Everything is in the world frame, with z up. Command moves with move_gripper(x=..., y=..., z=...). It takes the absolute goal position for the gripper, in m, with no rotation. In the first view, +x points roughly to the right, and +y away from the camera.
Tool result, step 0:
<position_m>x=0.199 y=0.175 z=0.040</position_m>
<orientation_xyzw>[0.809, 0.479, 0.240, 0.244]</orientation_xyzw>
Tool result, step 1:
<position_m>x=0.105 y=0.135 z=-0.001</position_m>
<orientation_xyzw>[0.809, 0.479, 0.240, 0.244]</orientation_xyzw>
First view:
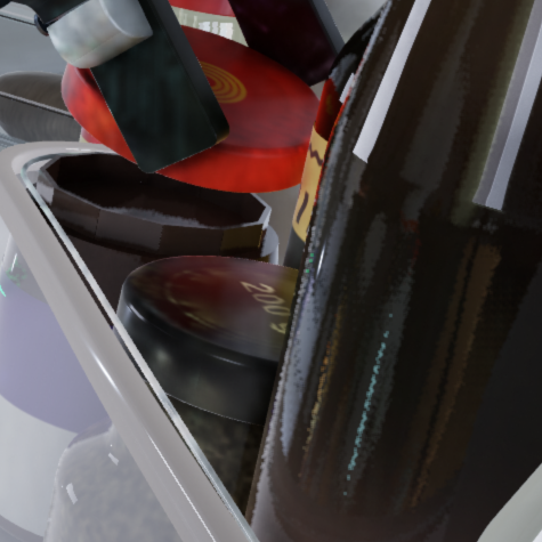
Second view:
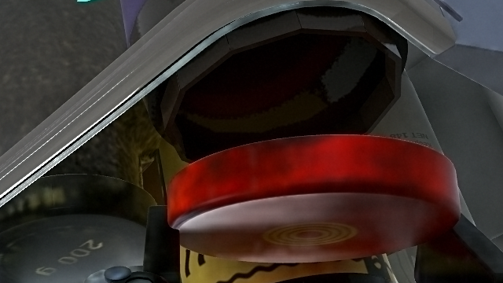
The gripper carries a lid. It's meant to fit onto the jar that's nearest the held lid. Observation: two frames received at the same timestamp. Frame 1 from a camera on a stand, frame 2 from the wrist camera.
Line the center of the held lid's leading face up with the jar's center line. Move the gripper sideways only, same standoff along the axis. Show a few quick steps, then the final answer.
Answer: Now at x=0.105 y=0.135 z=-0.001
Move by x=-0.004 y=0.001 z=0.000
x: 0.105 - 0.004 = 0.101
y: 0.135 + 0.001 = 0.136
z: -0.001 + 0.000 = -0.001
So: move_gripper(x=0.101, y=0.136, z=-0.001)
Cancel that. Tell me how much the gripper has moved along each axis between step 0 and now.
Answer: x=-0.094 y=-0.040 z=-0.041
